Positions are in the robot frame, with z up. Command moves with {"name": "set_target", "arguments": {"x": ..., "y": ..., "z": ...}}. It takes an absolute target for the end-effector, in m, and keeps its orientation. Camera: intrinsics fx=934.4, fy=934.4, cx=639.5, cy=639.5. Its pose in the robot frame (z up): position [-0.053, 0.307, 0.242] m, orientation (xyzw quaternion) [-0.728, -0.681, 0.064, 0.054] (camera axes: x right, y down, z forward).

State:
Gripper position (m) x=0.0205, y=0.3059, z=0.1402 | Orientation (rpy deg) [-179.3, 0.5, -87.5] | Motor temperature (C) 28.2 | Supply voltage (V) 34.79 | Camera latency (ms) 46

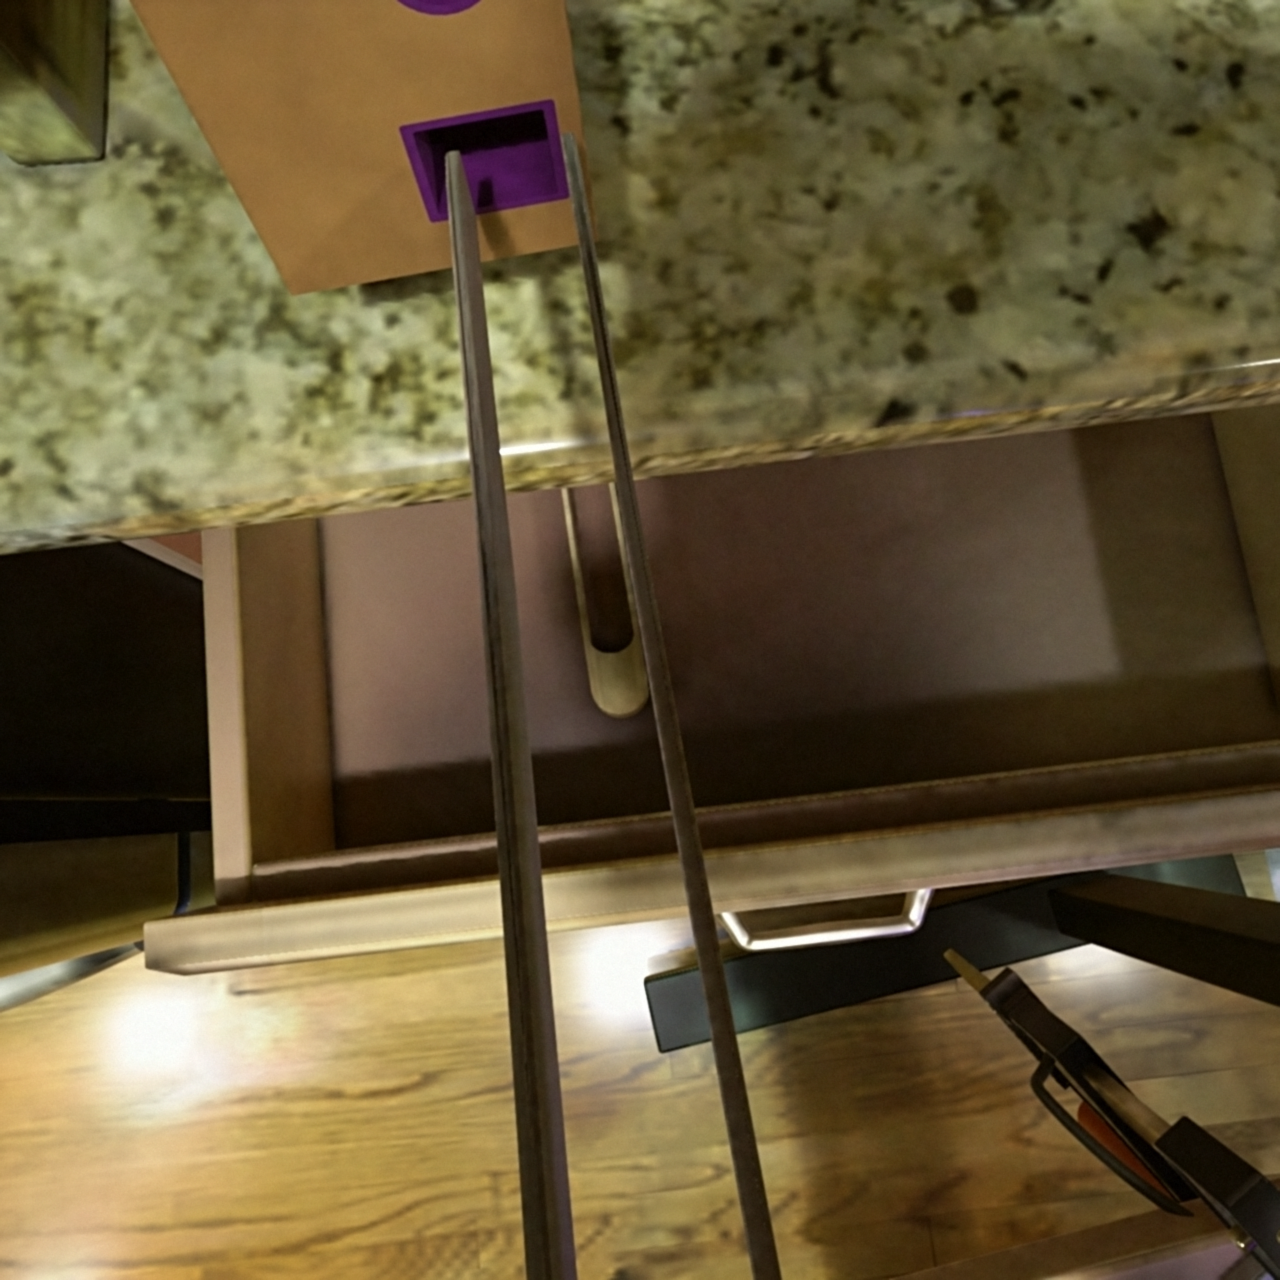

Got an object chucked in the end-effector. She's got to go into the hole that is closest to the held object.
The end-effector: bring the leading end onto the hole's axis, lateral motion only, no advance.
{"name": "set_target", "arguments": {"x": 0.0221, "y": 0.3006, "z": 0.1364}}
